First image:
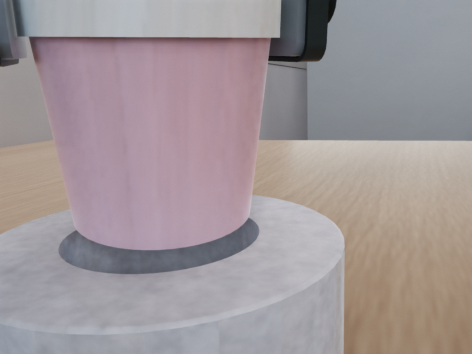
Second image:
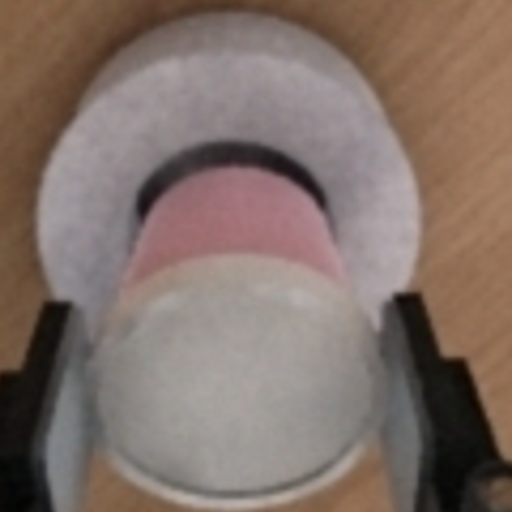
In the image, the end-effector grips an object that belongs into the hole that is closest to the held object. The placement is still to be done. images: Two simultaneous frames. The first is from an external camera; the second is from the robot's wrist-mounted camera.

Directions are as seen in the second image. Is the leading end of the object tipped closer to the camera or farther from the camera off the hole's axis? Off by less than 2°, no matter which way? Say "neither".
closer

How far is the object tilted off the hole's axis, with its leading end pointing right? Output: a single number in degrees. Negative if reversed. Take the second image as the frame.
0

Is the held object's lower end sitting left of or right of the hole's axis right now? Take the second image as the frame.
right

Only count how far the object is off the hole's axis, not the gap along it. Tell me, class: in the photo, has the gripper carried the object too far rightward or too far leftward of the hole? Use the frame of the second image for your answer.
It has carried it too far rightward.

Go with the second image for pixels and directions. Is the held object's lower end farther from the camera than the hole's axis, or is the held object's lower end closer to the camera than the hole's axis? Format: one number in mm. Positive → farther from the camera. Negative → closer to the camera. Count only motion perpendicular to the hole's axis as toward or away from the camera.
0

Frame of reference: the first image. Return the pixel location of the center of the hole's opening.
[162, 233]

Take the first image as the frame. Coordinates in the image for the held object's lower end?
[164, 209]

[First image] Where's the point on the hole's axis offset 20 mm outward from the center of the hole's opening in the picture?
[156, 156]

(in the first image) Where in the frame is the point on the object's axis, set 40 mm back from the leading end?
[156, 46]

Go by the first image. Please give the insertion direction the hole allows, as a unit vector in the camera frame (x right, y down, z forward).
[0.04, 0.98, 0.20]

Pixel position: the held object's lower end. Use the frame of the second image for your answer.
[235, 250]

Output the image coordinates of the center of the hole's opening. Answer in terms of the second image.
[231, 239]

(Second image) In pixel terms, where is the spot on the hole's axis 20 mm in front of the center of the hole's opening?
[231, 280]

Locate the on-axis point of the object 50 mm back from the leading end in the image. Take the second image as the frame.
[237, 405]

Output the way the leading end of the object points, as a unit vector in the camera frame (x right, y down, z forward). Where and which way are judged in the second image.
[-0.06, -0.52, 0.85]

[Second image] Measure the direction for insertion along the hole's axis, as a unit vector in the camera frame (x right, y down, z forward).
[-0.06, -0.41, 0.91]

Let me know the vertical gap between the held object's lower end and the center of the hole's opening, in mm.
6 mm

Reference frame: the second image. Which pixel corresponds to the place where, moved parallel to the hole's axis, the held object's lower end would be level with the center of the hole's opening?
[235, 238]

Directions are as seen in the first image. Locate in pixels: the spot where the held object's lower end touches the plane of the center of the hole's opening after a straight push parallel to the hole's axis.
[166, 232]
